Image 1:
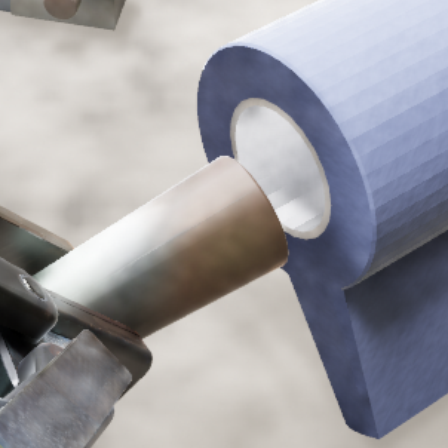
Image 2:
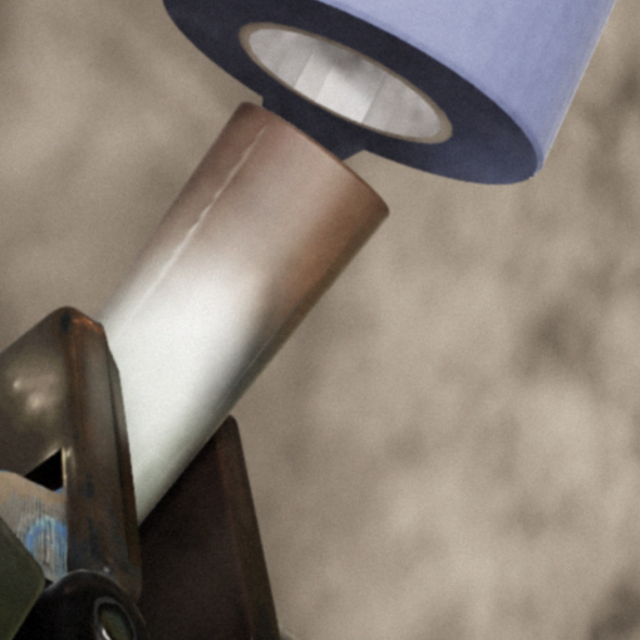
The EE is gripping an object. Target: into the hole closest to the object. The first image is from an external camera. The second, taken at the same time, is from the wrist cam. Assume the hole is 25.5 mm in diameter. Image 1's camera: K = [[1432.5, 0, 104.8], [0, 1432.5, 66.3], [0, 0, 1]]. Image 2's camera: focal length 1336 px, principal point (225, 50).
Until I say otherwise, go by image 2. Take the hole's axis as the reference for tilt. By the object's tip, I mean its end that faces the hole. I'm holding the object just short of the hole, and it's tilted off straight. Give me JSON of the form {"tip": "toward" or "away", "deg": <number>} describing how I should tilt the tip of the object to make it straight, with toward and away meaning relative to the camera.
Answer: {"tip": "away", "deg": 6}

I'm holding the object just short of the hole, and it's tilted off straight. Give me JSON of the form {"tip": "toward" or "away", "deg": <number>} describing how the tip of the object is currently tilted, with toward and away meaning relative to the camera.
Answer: {"tip": "toward", "deg": 6}

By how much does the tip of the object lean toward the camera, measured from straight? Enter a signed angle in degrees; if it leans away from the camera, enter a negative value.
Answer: 6°

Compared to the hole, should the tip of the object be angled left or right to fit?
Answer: Left.

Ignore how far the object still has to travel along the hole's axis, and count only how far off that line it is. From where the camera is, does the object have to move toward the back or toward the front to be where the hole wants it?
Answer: front

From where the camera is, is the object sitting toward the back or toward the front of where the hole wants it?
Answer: back

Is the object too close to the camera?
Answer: No.

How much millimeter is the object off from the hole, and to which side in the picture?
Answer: 1 mm to the right

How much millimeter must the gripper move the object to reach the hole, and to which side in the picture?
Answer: 1 mm to the left
